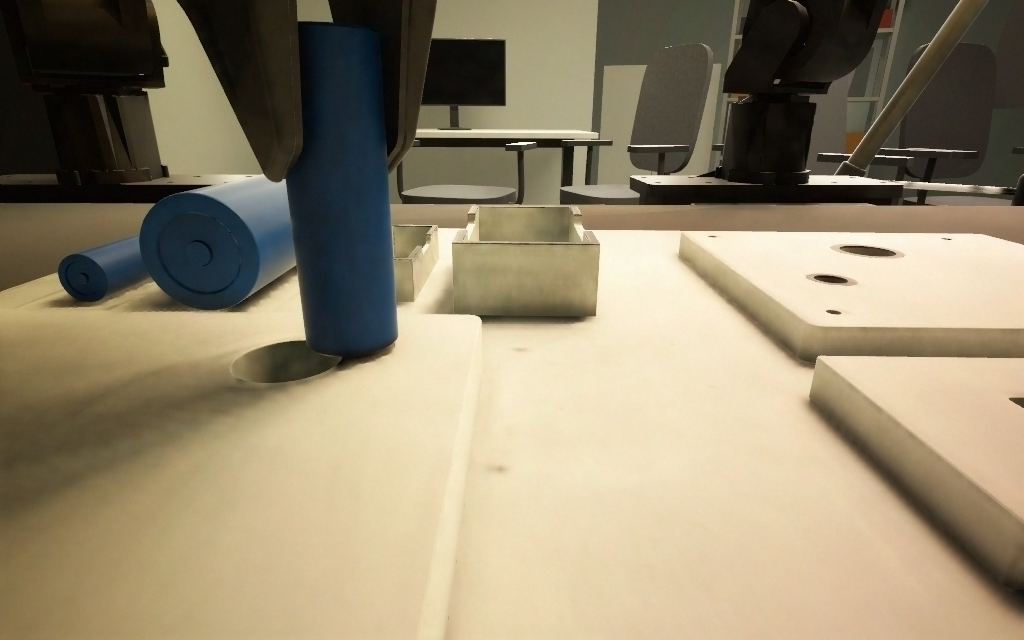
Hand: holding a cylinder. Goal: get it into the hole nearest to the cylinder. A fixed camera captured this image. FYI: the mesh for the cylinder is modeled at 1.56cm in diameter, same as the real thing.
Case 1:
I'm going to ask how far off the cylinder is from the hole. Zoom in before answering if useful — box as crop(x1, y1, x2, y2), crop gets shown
crop(30, 0, 590, 560)
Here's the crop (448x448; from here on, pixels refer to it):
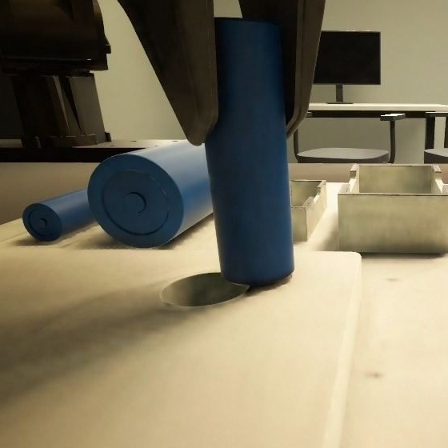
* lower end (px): [258, 272]
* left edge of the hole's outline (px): [160, 293]
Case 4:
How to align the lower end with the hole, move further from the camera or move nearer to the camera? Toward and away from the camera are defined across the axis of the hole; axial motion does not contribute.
nearer
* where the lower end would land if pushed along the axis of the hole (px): [259, 276]
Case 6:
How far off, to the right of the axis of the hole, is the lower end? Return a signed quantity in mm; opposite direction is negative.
10.8
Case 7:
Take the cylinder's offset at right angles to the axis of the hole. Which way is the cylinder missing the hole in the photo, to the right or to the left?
It's missing it to the right.
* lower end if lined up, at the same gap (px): [206, 282]
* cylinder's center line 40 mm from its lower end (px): [240, 76]
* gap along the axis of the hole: 1.0 mm
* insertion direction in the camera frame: [-0.01, 0.94, 0.34]
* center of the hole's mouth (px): [206, 287]
